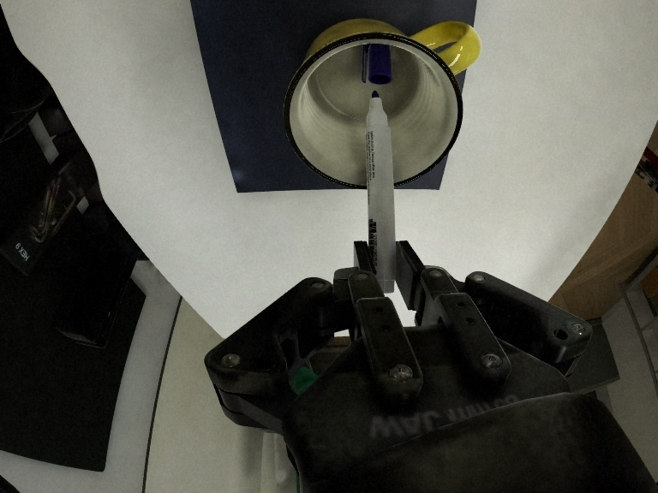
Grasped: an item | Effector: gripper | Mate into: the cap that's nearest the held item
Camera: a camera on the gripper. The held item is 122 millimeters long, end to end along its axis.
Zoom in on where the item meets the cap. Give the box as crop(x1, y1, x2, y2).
crop(330, 40, 430, 140)
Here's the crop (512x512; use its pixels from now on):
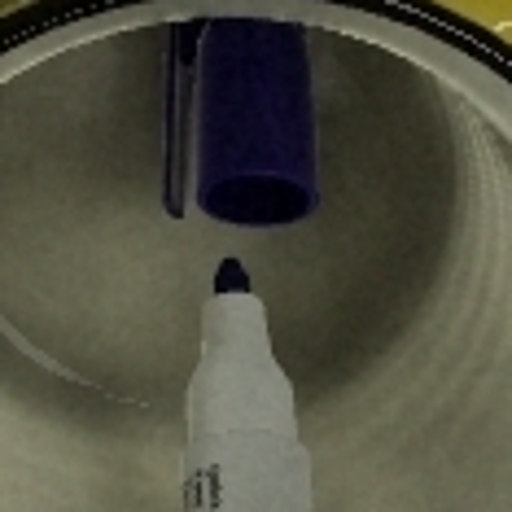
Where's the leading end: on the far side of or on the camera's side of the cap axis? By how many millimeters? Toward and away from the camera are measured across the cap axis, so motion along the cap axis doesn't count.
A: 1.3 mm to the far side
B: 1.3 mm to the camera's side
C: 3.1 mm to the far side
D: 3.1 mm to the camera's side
D
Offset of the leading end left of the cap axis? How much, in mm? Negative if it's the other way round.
+3.5
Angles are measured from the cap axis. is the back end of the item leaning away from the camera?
no
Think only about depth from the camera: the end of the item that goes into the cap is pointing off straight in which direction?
Away from the camera
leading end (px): (229, 257)
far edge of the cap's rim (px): (257, 224)
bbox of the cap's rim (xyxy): [205, 175, 310, 224]
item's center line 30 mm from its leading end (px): (244, 470)
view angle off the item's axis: 55.9°
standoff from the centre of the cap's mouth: 10.1 mm
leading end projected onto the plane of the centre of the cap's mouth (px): (229, 188)
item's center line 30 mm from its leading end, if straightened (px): (230, 483)
